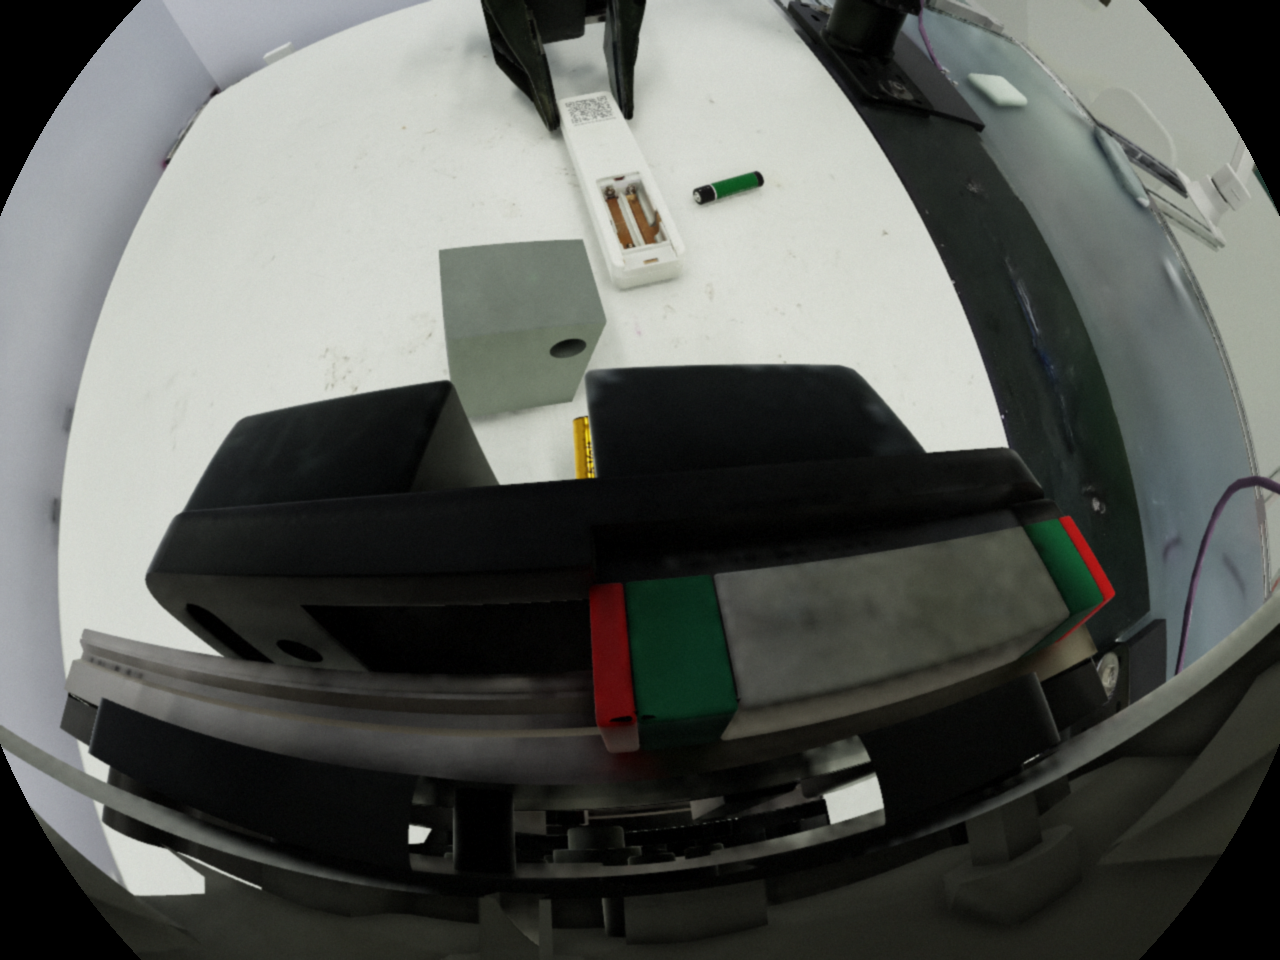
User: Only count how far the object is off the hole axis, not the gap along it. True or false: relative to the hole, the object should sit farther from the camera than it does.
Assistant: False
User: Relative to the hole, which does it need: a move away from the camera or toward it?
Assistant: toward
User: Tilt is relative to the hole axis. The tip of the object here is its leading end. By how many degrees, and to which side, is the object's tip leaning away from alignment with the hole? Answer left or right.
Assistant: 11 degrees, right
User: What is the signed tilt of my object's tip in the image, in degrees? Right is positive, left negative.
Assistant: 11°
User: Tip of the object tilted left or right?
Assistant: Right
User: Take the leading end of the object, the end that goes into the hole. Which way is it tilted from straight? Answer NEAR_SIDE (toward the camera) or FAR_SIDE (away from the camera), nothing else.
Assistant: NEAR_SIDE
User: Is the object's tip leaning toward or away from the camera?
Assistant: It's leaning toward the camera.
